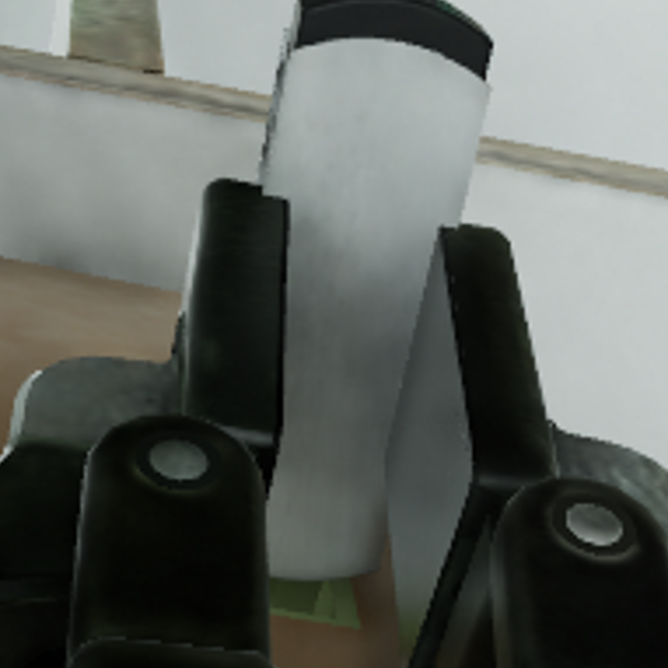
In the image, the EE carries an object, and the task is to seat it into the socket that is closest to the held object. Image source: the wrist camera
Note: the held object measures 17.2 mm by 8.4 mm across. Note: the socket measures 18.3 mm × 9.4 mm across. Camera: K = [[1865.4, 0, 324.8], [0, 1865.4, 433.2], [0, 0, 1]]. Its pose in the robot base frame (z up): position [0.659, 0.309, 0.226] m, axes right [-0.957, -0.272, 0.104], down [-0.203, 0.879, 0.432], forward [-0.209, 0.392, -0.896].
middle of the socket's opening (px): (237,577)
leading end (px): (280,572)
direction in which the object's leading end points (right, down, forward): [-0.19, 0.90, 0.39]
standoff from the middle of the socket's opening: 0.4 mm
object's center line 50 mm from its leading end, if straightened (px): (418,69)
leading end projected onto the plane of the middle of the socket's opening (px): (279,576)
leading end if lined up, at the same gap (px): (238,573)
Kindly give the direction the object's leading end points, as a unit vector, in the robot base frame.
[-0.08, 1.00, 0.02]
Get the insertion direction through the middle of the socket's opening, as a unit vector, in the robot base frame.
[-0.03, 1.00, 0.00]
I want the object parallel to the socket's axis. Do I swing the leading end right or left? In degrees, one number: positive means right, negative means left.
-3
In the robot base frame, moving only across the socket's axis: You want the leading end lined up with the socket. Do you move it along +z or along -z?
+z
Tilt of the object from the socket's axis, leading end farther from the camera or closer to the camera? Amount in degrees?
0 degrees
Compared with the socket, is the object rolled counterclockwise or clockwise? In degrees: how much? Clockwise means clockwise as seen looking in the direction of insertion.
clockwise, 1 degree
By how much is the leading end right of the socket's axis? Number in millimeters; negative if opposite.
+3.8
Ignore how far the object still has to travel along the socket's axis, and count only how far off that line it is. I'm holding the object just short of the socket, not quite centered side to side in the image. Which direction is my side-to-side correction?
Leftward.
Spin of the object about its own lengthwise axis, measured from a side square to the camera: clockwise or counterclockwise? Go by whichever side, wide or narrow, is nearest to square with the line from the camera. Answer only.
counterclockwise
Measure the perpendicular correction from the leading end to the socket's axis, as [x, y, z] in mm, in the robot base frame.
[4.2, 0.1, 1.4]
